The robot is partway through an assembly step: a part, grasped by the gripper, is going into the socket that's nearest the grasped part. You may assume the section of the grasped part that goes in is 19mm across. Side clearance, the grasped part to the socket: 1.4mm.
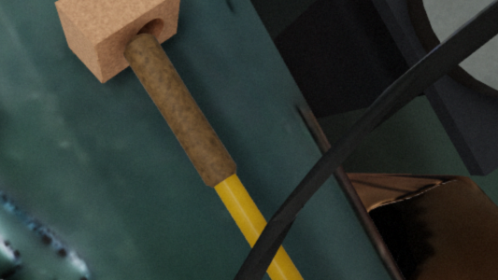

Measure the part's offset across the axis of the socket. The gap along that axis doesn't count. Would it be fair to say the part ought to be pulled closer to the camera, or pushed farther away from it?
pushed

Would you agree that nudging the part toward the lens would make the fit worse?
Yes

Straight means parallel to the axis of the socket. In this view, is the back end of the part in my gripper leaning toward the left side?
Yes

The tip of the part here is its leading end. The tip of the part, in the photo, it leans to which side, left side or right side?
right

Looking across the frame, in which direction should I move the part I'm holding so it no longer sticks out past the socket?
To the right.

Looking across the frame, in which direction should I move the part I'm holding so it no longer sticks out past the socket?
To the right.

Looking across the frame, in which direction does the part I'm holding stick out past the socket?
To the left.
